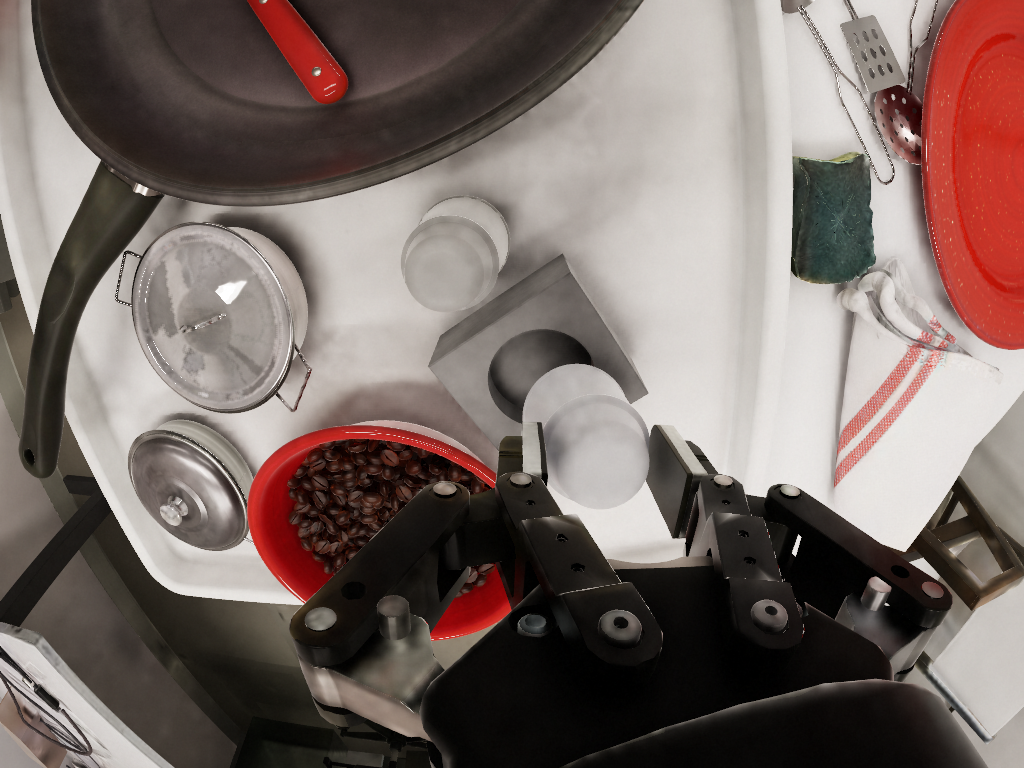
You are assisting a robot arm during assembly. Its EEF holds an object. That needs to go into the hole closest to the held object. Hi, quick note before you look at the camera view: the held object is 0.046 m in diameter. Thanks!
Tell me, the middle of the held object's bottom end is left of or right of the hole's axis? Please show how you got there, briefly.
Leading end at [575, 416], hole at [541, 380]
Gap along the axis ≈ 13.7 mm
Pushed straight in, it lands at [572, 401]
Its miss has a component of 27.1 px right
Scale that way ≈ 2.21 px/mm
Offset = 27.1 / 2.21 = 12.3 mm
Answer: Right
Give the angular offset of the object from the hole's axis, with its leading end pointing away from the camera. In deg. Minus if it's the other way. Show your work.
Leading end at [575, 416]
50 mm back along its center line: [595, 450]
If it were straight, that would be at [589, 486]
The difference has a component of 31.2 px closer to the camera
At about 2.34 px/mm, that's 31.2 / 2.34 = 13.3 mm
Its back end leans asin(13.3 / 50) = 15° that way, so its leading end points farther from the camera
Answer: 15
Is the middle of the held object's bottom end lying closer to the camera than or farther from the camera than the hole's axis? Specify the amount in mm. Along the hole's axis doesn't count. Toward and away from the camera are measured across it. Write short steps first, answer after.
Leading end at [575, 416], hole at [541, 380]
Gap along the axis ≈ 13.7 mm
Pushed straight in, it lands at [572, 401]
Its miss has a component of 25.6 px farther from the camera
Scale that way ≈ 1.98 px/mm
Offset = 25.6 / 1.98 = 12.9 mm
Answer: Farther, 12.9 mm
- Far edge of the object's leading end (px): [583, 465]
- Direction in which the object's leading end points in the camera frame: [-0.01, -0.17, 0.99]
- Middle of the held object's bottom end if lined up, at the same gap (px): [543, 394]
